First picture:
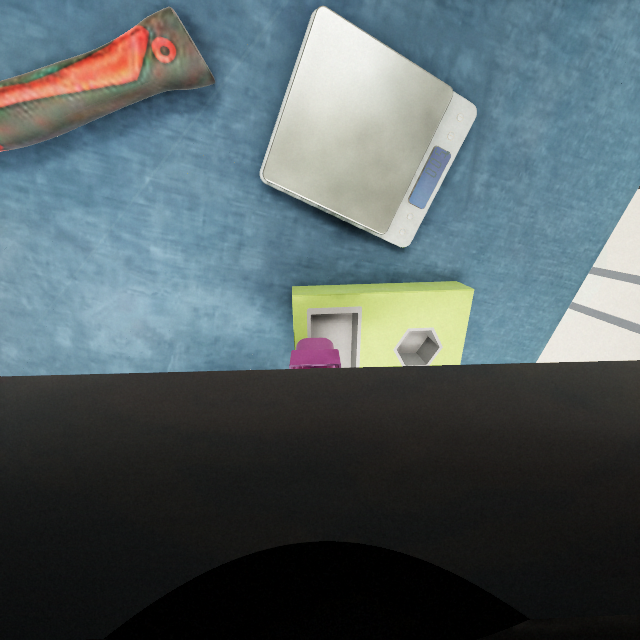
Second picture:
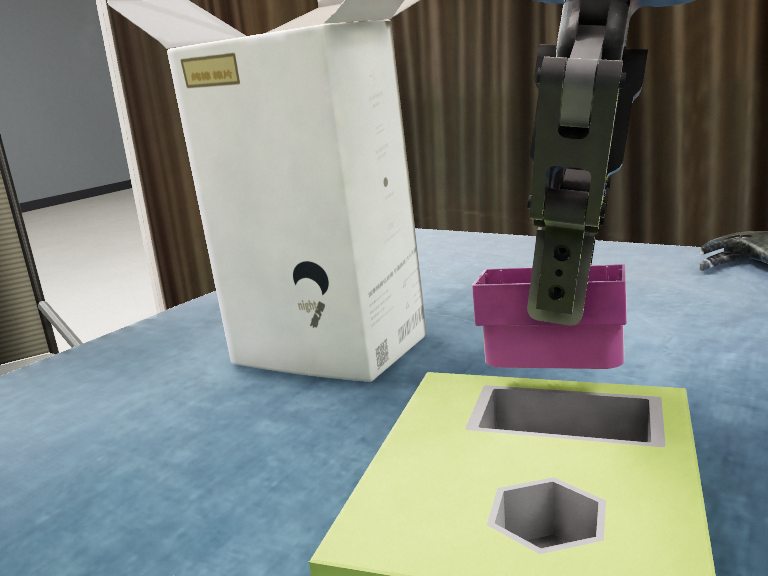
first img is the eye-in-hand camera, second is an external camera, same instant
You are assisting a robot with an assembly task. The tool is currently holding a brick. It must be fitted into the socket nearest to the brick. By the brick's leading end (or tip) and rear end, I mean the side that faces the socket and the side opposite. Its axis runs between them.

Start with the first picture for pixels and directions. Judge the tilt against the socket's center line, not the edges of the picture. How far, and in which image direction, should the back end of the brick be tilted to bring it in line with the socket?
4° to the right
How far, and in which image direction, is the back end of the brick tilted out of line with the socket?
4° to the left
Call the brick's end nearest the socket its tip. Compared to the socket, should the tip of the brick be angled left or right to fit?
Left.
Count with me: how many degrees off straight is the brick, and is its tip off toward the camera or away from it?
2 degrees, toward the camera.
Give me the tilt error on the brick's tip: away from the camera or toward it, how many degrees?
Toward the camera, 2°
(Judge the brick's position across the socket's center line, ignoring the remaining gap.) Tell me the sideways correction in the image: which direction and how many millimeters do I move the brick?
Right, 17.6 mm
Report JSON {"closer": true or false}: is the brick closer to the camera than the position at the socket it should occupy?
{"closer": false}
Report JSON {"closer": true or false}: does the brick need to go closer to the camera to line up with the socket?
{"closer": true}
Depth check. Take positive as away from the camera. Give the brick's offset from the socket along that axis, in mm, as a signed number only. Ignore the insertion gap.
+2.9
